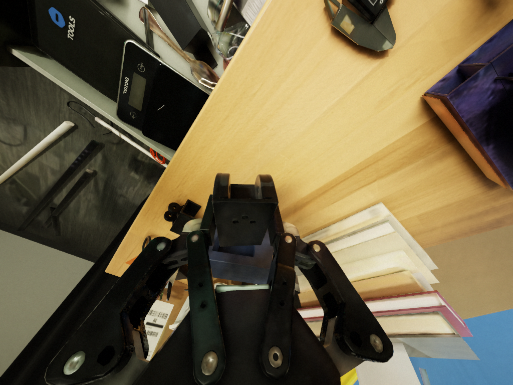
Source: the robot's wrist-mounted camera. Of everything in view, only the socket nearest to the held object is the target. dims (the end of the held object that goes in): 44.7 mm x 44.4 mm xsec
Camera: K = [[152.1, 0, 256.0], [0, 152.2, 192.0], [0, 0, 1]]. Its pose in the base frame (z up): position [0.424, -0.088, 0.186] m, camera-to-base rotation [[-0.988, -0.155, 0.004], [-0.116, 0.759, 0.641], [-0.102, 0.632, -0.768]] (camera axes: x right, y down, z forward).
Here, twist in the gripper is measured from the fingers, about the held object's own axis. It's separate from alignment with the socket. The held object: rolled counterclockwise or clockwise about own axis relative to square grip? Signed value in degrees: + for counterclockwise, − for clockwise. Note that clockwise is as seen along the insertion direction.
3
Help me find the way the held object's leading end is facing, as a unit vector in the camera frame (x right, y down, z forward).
[-0.13, 0.64, 0.76]
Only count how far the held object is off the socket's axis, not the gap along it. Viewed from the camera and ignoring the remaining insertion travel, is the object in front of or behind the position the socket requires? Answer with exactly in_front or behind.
in_front
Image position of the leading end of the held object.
(240, 227)
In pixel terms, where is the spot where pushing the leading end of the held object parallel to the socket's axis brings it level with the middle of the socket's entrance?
(239, 239)
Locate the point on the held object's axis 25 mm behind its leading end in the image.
(241, 216)
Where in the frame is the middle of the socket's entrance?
(237, 235)
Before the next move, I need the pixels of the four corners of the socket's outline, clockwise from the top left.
(223, 218), (257, 223), (254, 257), (211, 250)
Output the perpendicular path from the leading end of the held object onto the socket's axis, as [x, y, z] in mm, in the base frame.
[4.1, 0.0, -4.6]
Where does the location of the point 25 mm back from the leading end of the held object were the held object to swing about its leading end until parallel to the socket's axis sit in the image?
(241, 212)
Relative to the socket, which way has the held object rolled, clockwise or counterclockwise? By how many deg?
11° counterclockwise
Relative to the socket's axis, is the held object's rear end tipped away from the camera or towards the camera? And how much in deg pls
10° towards
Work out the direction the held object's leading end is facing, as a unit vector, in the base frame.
[0.03, 0.99, -0.17]
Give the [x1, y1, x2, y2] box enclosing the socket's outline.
[211, 218, 257, 257]
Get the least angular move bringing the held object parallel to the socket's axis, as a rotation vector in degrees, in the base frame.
[10, 0, 2]
